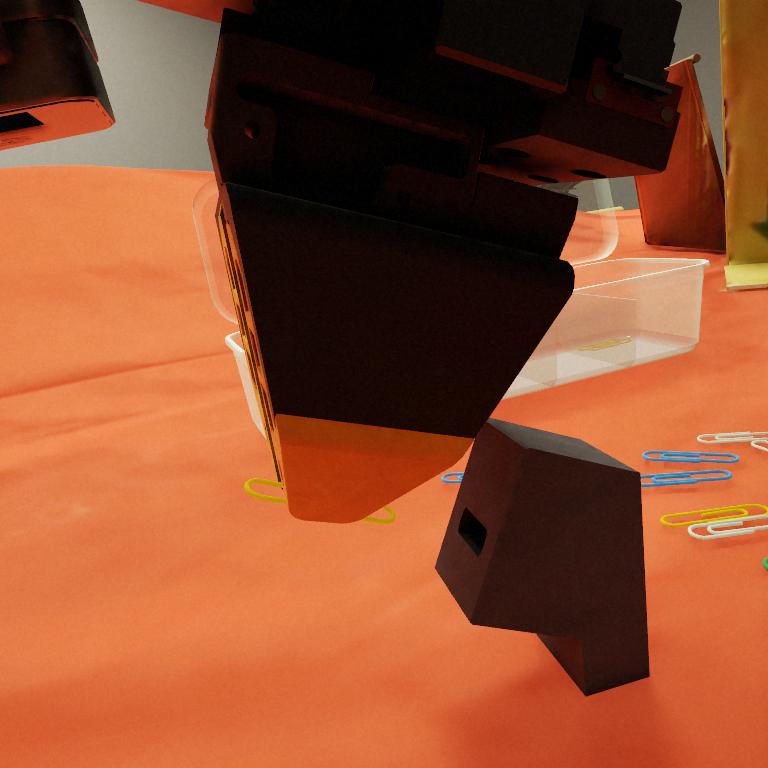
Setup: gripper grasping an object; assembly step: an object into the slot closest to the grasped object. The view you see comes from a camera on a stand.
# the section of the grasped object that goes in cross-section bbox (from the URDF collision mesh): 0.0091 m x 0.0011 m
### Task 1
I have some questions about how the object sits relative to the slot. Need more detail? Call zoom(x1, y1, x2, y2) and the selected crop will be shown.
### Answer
zoom(350, 440, 520, 610)
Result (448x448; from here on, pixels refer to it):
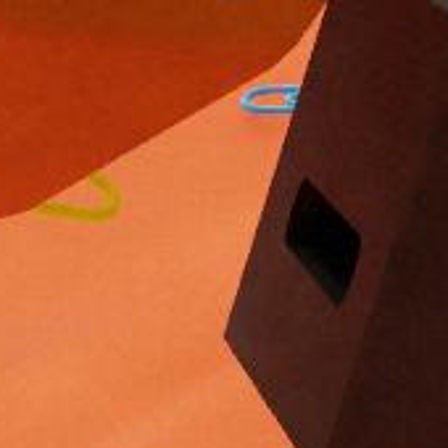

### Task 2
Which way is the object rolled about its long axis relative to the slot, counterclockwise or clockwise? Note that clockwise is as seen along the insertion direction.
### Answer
clockwise

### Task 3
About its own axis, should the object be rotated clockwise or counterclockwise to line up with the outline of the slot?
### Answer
counterclockwise

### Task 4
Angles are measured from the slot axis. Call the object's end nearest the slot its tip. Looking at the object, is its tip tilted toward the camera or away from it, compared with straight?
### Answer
away

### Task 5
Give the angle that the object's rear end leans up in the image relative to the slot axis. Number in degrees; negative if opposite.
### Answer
-0.5

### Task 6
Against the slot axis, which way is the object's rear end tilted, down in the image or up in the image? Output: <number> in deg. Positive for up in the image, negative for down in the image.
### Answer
-0.5

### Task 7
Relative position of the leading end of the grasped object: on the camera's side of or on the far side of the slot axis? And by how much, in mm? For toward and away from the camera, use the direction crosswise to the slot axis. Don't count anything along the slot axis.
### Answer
8.1 mm to the far side

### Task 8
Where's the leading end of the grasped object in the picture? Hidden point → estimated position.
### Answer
x=118, y=196

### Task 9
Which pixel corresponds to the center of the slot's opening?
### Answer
x=321, y=240

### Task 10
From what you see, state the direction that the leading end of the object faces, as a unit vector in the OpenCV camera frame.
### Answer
[0.91, 0.22, 0.34]

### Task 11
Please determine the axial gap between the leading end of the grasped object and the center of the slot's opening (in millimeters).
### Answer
15.7

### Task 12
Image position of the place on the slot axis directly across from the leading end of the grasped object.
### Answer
x=150, y=208

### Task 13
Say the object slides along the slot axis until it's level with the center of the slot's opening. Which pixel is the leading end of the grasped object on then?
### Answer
x=282, y=226
